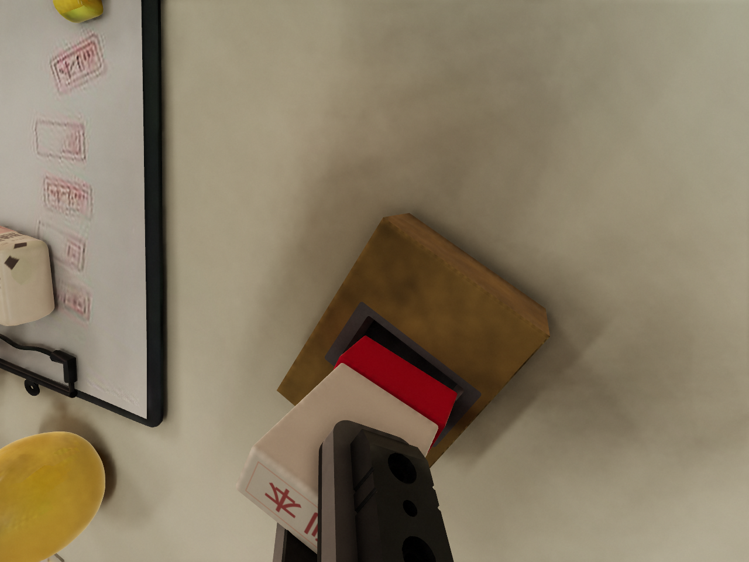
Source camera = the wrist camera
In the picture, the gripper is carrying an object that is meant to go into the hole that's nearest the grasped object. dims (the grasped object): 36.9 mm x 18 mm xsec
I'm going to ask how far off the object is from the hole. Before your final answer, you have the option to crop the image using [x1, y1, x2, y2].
[230, 272, 520, 562]
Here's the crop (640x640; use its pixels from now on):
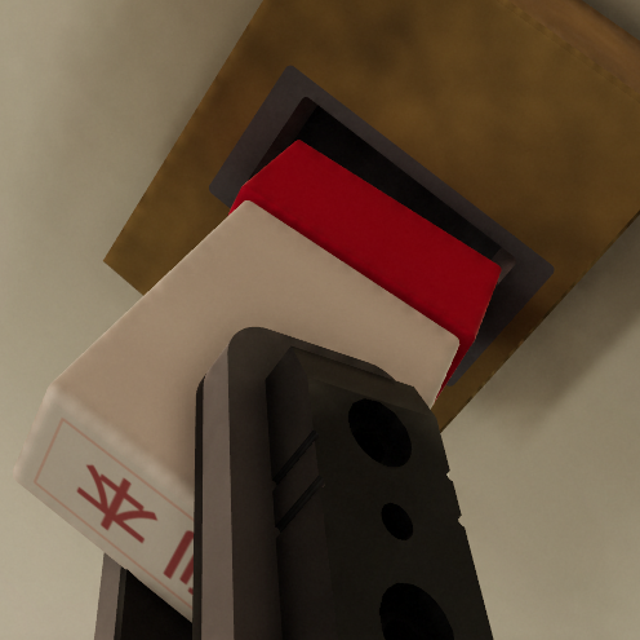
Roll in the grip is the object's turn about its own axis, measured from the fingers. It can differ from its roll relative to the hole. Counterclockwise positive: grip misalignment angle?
+7.6°
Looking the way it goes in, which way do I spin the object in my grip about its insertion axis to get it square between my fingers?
Clockwise
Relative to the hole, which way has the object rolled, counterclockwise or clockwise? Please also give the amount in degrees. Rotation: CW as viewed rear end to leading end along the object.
counterclockwise, 7.0°
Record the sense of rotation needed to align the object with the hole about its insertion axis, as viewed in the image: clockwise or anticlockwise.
clockwise
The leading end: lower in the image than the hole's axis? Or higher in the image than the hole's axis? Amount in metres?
lower, 0.0005 m
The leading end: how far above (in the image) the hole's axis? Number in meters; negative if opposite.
-0.0005
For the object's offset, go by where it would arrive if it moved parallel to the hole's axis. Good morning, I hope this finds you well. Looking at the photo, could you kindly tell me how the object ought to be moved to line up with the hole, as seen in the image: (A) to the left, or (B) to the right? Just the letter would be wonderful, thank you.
A
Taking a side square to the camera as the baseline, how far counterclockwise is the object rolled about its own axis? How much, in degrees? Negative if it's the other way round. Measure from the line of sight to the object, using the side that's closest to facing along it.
5.3
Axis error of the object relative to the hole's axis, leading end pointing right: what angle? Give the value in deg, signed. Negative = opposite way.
0.9
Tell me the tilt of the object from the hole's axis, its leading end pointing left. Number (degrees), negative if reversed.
-0.9
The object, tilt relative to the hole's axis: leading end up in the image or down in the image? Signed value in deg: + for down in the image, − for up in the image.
0.0
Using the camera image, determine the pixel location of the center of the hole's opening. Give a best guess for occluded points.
(370, 226)
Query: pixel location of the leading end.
(373, 244)
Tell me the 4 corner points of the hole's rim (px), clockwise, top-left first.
(304, 94), (518, 260), (435, 357), (236, 196)
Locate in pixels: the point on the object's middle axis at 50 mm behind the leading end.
(229, 445)
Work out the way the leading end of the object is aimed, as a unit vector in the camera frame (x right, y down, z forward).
[0.36, -0.20, 0.91]
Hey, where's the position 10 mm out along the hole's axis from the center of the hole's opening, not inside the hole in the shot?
(351, 253)
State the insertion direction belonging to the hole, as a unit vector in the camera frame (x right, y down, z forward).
[0.35, -0.20, 0.92]
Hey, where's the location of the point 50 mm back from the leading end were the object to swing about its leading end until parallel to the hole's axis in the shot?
(236, 447)
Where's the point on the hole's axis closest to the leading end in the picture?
(361, 239)
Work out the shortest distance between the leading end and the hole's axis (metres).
0.0020 m
